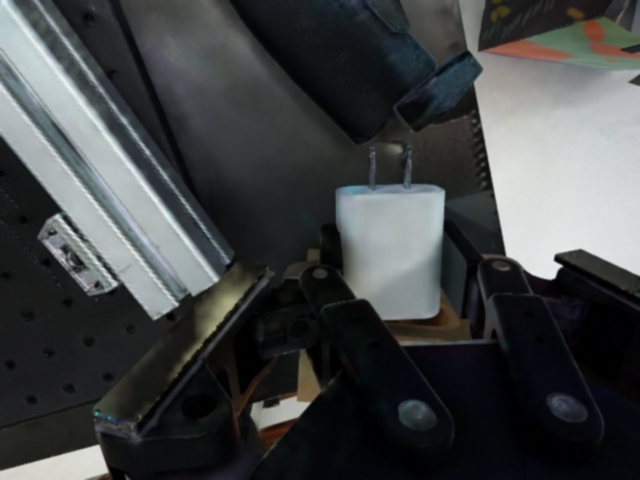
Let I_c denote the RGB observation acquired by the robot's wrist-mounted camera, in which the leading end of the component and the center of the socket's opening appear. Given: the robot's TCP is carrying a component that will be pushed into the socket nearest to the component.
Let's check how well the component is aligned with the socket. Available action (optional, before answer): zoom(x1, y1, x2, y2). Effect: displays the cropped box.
zoom(260, 120, 620, 480)
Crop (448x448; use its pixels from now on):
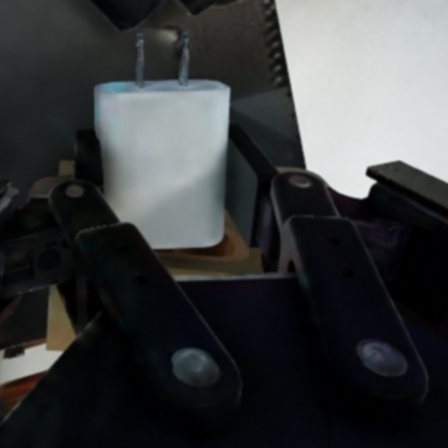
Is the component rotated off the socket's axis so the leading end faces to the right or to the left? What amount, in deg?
7.9° right
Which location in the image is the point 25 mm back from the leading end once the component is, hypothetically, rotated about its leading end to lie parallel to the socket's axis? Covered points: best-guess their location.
x=170, y=159
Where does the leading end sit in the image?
x=158, y=233
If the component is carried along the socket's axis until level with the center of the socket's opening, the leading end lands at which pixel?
x=156, y=247
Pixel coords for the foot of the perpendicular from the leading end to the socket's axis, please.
x=175, y=223
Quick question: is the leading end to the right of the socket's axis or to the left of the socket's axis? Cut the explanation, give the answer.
left
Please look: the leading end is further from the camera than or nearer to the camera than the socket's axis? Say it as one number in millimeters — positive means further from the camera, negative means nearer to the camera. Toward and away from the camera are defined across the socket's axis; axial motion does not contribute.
-10.5
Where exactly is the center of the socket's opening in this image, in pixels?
x=173, y=236
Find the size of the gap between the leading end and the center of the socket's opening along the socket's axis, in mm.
4.7
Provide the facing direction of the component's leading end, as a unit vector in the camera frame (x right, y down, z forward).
[0.03, 0.97, 0.26]
